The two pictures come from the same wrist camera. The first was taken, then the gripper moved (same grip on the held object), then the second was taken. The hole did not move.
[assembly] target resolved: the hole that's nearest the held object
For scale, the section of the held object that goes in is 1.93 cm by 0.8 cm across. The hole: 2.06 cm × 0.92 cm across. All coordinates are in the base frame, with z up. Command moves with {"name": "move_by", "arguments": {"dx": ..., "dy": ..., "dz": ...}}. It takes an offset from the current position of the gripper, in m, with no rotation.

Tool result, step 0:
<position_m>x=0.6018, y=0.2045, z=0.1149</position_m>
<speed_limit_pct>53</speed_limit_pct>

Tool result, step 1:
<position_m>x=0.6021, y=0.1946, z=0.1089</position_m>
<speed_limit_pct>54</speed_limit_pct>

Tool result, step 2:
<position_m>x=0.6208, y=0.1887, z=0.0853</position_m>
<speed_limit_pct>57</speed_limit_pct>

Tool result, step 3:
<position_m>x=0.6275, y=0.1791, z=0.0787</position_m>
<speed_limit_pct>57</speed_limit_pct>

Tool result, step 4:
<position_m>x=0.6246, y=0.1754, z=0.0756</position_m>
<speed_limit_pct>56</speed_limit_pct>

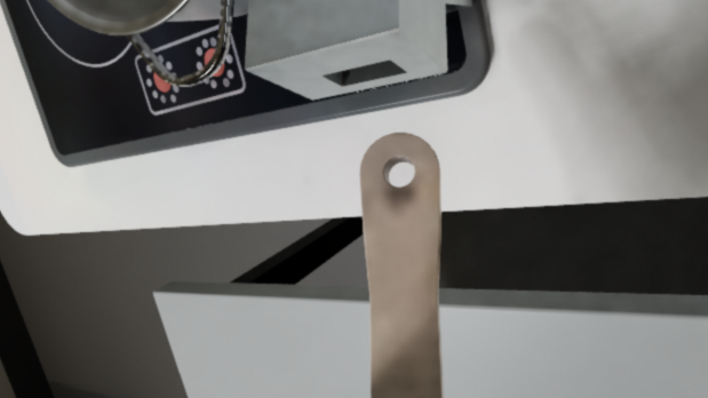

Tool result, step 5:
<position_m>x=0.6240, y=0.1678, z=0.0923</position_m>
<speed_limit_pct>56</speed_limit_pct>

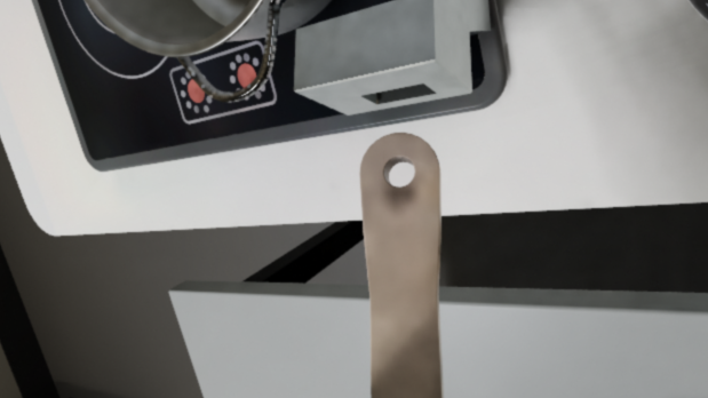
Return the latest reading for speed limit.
56%
